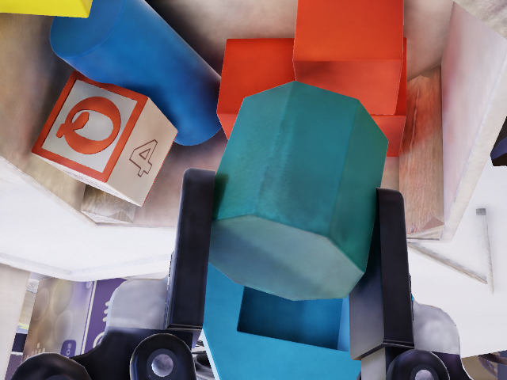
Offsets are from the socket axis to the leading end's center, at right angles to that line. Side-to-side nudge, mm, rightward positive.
16.6 mm

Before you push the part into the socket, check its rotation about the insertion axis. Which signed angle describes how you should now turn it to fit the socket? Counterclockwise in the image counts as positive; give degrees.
+7°

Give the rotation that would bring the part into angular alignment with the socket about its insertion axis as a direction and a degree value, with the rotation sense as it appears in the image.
anticlockwise 7 deg

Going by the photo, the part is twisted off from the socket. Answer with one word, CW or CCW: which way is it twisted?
CW

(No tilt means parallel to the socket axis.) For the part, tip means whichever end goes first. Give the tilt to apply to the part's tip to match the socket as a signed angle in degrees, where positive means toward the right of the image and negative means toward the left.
+3°

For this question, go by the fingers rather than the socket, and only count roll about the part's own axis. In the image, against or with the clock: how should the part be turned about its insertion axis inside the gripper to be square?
against the clock

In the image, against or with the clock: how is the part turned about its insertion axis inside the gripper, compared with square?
with the clock

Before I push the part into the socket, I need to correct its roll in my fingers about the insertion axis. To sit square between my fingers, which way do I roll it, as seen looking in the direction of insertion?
Counterclockwise

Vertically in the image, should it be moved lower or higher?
Lower

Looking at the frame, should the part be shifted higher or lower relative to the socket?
Lower

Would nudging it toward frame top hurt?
Yes

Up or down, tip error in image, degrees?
Down 10°

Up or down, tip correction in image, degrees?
Up 10°
